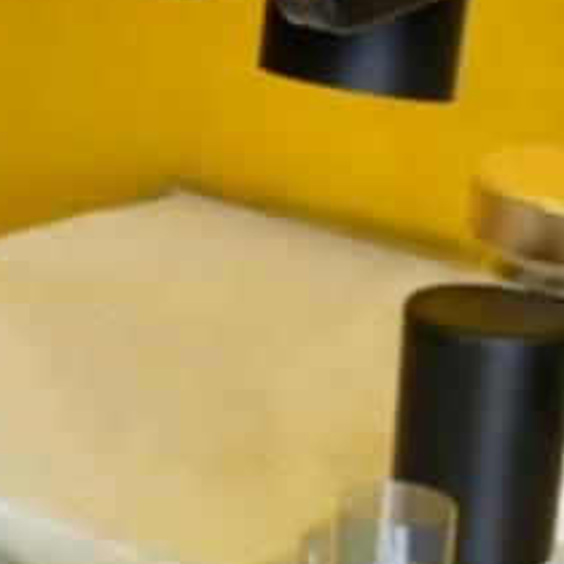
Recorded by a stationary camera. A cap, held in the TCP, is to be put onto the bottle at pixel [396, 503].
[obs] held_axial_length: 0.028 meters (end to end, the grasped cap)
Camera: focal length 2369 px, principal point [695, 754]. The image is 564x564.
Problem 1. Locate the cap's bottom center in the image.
[356, 83]
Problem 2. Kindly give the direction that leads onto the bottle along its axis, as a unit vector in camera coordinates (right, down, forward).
[-0.13, 0.88, 0.46]
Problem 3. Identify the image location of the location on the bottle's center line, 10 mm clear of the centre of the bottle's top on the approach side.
[403, 413]
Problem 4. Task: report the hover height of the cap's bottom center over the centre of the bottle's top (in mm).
41.6
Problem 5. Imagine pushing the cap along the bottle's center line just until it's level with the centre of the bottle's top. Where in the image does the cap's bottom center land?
[331, 481]
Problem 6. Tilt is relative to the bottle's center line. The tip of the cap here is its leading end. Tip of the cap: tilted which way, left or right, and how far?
3° to the left
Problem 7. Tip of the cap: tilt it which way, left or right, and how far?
3° to the right
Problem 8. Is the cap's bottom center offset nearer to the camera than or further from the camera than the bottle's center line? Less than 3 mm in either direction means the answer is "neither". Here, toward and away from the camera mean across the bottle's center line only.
Further
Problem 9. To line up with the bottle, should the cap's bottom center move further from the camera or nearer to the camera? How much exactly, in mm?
4.7 mm nearer
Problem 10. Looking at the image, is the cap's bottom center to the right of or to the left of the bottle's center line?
Left
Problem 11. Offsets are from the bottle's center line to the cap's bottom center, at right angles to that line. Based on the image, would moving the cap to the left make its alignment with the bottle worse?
Yes
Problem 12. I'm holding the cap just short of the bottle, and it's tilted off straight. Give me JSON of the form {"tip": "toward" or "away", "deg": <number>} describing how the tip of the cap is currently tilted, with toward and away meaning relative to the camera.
{"tip": "toward", "deg": 8}
